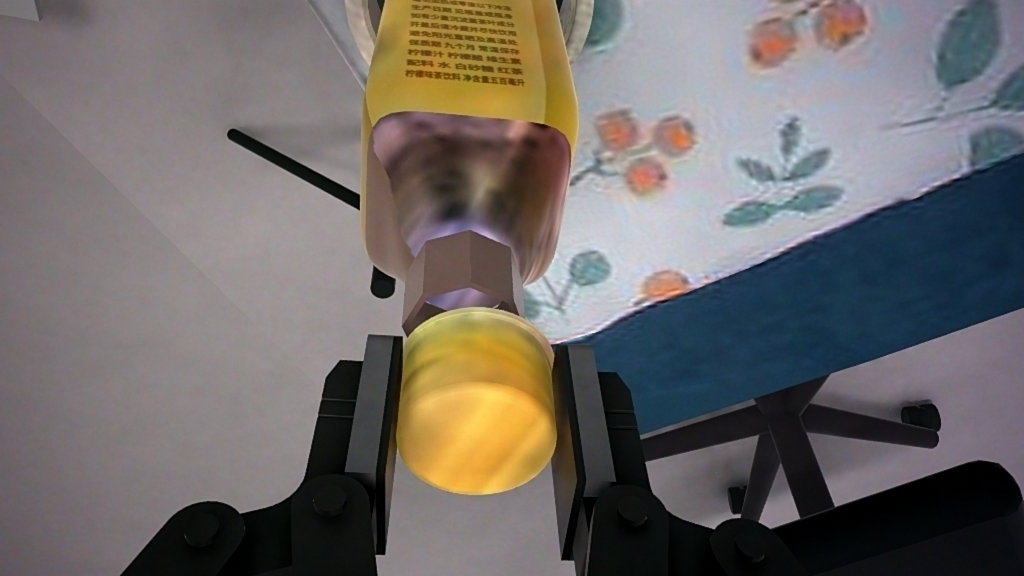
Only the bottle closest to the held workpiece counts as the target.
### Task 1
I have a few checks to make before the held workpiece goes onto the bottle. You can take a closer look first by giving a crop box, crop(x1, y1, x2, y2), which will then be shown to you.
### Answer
crop(330, 230, 630, 530)
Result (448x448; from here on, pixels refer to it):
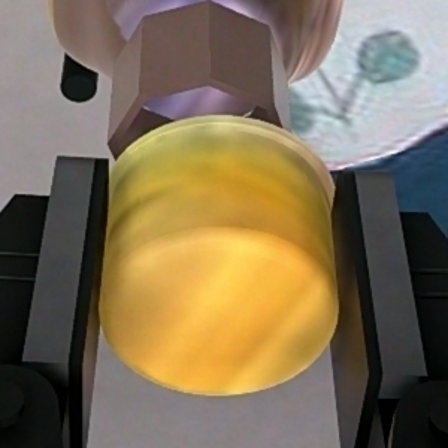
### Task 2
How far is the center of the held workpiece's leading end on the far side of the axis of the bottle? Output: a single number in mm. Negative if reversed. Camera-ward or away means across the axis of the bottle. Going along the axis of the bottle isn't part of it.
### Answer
2
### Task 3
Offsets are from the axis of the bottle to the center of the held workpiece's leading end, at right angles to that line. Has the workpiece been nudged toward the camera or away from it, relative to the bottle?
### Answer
Away from it
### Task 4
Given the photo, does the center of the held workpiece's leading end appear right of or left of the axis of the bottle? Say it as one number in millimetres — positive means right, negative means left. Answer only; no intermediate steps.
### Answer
3
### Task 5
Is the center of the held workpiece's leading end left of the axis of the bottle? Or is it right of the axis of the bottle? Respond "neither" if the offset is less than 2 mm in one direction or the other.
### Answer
right
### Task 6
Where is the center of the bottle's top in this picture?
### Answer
[200, 149]
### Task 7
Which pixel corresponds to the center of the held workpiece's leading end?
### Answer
[219, 203]
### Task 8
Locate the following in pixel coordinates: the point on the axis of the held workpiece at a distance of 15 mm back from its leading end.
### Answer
[219, 282]
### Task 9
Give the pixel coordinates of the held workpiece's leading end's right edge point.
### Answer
[335, 203]
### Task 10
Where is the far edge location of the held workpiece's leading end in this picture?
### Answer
[219, 284]
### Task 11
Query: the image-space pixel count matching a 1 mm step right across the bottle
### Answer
6.9
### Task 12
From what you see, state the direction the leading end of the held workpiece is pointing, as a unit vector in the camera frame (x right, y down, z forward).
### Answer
[-0.03, -0.62, 0.79]
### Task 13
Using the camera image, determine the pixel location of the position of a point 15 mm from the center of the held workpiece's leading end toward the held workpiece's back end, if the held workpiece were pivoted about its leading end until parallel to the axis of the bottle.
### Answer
[220, 283]
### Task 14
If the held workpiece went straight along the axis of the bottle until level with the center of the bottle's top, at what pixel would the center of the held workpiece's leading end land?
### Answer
[219, 159]
